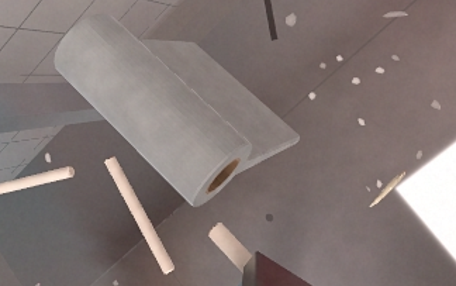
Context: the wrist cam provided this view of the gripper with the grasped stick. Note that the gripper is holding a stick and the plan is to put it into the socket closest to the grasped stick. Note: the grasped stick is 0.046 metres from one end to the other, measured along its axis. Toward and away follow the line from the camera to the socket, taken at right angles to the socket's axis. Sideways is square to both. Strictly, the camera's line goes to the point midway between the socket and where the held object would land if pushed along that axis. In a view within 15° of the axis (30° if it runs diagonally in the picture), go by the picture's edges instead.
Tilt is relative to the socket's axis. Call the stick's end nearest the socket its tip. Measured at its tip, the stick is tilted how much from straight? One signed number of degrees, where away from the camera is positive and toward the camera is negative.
+8°
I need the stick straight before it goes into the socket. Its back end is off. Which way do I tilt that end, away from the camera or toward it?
Away from the camera.
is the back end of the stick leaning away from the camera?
no
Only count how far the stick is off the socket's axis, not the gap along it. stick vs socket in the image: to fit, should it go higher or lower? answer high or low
high
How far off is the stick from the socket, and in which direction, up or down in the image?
10.0 mm down
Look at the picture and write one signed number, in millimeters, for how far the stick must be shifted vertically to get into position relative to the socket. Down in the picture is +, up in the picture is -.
-10.0 mm
